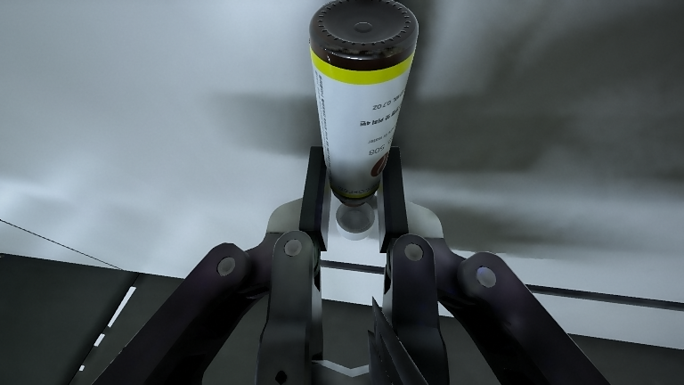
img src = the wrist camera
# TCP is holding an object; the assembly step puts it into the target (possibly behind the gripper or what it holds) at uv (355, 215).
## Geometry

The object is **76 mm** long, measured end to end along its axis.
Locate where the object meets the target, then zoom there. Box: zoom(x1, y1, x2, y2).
zoom(240, 50, 480, 290)
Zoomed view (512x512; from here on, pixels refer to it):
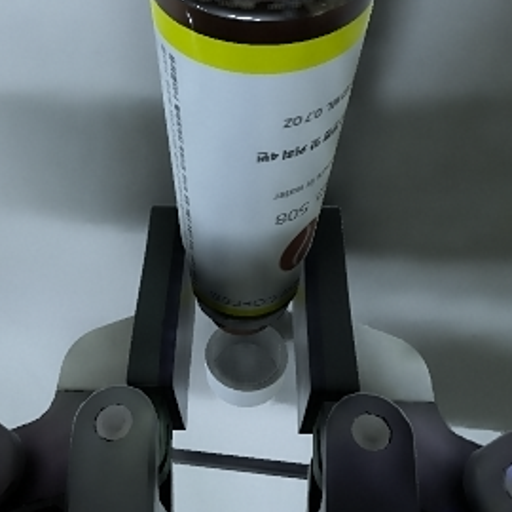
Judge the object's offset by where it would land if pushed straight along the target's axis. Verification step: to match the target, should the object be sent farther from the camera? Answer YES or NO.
NO
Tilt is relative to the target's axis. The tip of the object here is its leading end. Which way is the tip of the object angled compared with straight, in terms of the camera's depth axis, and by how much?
Away from the camera, 7.5°
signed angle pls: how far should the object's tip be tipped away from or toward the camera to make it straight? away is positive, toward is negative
-7.5°
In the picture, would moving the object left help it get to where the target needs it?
No
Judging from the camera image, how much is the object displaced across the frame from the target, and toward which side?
2 mm toward the left
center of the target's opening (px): (246,353)
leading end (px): (242,304)
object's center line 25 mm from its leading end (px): (246,240)
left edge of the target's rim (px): (212,351)
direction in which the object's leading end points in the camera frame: [0.01, 0.48, 0.88]
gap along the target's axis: 18 mm
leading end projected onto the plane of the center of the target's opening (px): (240,345)
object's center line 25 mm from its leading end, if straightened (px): (246,227)
